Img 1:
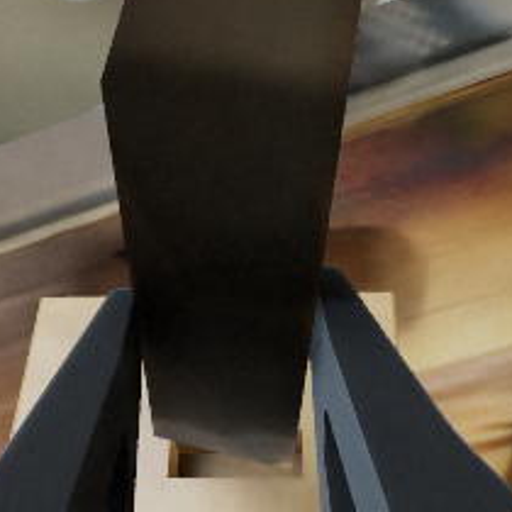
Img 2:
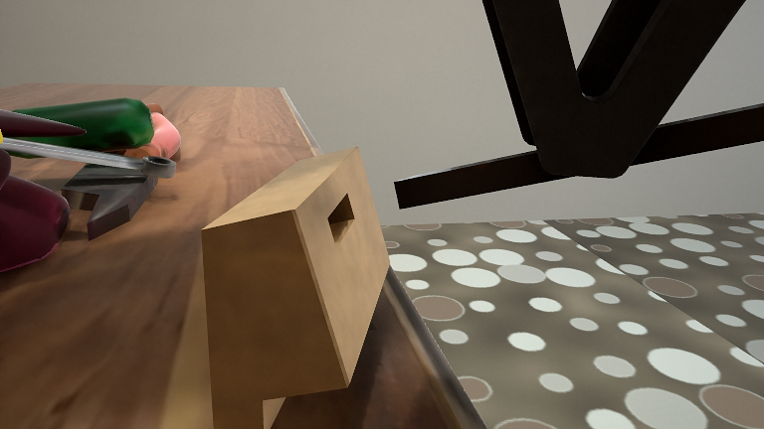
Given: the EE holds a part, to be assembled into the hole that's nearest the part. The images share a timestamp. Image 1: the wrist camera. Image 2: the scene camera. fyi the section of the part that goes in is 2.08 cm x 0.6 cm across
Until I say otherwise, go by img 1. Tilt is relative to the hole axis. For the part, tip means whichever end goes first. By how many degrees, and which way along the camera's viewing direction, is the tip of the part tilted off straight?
2° away from the camera

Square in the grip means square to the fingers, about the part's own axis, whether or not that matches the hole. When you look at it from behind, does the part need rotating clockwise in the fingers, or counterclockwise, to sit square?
counterclockwise

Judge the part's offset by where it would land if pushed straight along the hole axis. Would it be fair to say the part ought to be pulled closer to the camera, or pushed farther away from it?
pushed

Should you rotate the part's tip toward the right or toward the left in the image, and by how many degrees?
Toward the right, 5°

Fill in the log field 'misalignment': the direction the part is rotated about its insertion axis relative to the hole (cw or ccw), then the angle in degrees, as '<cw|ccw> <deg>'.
cw 10
